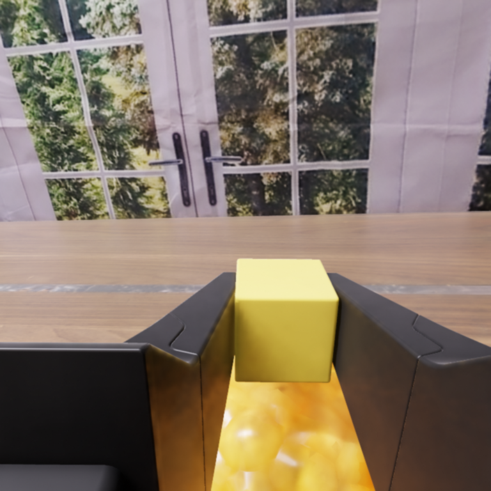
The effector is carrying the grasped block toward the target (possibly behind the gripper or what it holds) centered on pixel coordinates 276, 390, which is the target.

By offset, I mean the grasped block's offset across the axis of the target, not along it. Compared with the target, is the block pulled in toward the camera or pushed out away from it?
Pulled in
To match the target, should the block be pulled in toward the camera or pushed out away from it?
Pushed out
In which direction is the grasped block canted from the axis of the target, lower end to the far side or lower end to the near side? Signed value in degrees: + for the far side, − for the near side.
-1.4
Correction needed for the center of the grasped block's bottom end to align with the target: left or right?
Left
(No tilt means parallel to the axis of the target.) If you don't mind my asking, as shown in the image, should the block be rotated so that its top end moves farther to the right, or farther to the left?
Its top end should move 4.7° farther to the left.
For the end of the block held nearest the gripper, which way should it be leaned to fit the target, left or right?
left
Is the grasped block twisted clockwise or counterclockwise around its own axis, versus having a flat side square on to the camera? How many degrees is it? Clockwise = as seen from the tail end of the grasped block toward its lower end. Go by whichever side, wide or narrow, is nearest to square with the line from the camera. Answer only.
Counterclockwise, 6.3 degrees
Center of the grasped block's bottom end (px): (278, 354)
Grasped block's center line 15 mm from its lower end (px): (281, 308)
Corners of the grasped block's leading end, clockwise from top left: (236, 329), (314, 330), (330, 384), (234, 383)
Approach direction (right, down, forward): [0.07, 0.93, 0.36]
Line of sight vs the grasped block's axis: 54.0 degrees
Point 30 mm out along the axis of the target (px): (271, 306)
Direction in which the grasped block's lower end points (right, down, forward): [-0.01, 0.94, 0.35]
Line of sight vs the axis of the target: 47.5 degrees
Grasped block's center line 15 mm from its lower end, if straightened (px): (276, 308)
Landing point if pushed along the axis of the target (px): (281, 398)
